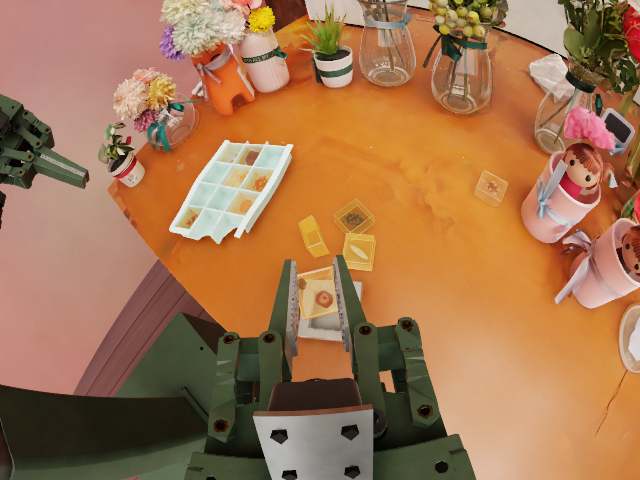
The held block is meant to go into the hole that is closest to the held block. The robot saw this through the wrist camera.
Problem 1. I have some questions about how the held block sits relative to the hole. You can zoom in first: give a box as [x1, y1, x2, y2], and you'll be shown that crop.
[270, 240, 380, 350]
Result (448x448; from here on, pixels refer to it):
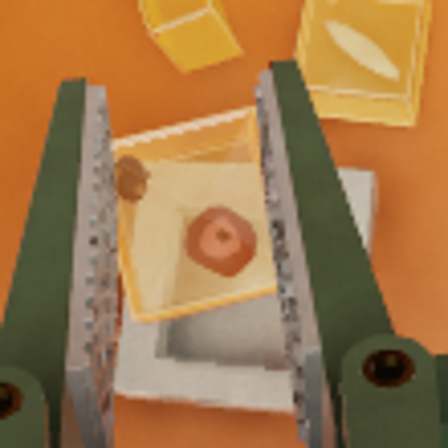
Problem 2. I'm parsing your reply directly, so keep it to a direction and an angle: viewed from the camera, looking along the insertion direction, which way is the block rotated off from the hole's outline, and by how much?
counterclockwise 20°
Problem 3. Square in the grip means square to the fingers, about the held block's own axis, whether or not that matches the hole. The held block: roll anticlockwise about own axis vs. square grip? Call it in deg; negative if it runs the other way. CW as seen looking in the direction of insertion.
9
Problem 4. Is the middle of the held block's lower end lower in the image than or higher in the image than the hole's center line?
Higher
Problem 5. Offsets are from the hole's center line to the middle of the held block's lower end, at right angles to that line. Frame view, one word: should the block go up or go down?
down
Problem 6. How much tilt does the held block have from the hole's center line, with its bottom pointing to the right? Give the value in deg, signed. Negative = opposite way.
-9
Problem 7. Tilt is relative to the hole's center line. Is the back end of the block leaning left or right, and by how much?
Right, 9°
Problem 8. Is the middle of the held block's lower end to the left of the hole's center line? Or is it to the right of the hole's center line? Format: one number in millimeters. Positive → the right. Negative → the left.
-0.5
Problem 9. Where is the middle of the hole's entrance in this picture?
[236, 286]
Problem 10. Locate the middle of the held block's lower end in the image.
[198, 229]
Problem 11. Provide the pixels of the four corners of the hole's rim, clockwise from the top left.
[173, 205], [317, 214], [303, 371], [154, 358]
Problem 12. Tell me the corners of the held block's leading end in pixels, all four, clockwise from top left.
[105, 170], [252, 134], [295, 289], [142, 327]
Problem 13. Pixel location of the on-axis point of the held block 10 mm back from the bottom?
[196, 217]
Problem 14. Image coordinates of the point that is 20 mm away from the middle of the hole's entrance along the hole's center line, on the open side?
[219, 268]
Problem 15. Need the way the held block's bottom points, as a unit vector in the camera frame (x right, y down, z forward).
[0.04, 0.40, 0.92]
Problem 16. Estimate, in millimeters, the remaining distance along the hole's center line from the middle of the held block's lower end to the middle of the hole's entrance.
Hard to tell when looking along the axis: probably 18 to 43 mm. A look from the side would help.
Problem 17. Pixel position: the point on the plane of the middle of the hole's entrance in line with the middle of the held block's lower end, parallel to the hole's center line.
[234, 270]
